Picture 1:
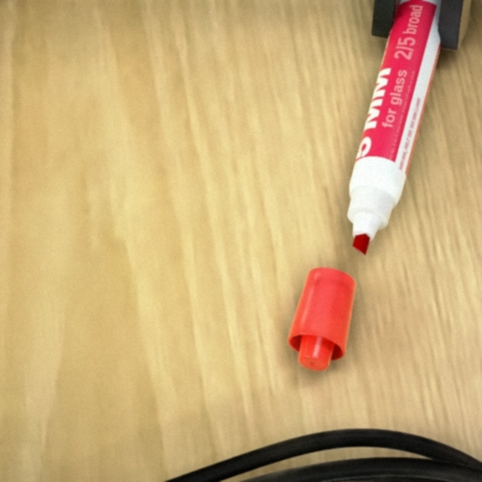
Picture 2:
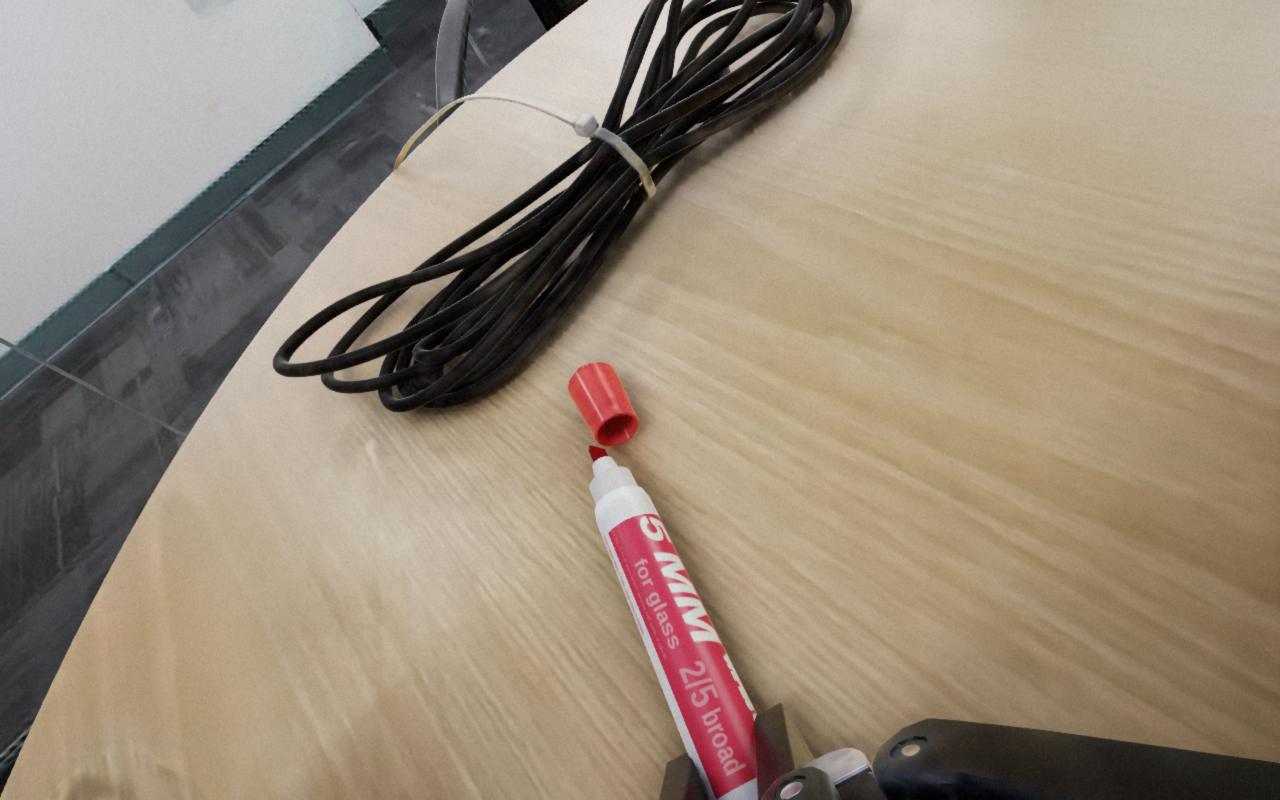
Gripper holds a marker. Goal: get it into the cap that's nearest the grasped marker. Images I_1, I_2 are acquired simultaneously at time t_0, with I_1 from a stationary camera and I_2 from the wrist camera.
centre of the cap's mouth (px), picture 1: [332, 278]
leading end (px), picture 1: [360, 253]
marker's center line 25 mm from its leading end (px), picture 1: [378, 186]
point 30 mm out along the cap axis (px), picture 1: [351, 194]
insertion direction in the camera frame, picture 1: [-0.23, 0.88, -0.42]
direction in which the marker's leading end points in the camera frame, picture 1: [-0.26, 0.84, -0.48]
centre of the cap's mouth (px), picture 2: [617, 430]
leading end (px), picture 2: [592, 447]
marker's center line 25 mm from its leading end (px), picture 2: [622, 515]
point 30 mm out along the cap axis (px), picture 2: [654, 503]
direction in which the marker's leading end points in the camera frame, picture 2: [-0.38, -0.71, 0.59]
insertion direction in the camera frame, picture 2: [-0.38, -0.66, 0.65]
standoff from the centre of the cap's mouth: 6.4 mm
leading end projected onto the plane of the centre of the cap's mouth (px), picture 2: [585, 432]
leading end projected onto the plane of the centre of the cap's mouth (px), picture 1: [356, 272]
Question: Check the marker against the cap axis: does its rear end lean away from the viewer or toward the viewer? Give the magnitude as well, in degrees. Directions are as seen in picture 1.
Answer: 4° away
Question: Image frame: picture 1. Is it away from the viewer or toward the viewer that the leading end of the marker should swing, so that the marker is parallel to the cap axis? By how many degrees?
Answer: 4° away
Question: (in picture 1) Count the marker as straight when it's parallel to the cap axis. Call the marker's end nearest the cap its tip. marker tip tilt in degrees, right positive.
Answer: -2
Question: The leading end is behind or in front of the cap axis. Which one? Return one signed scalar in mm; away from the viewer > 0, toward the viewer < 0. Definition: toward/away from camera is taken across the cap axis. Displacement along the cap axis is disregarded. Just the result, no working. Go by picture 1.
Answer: -8.3
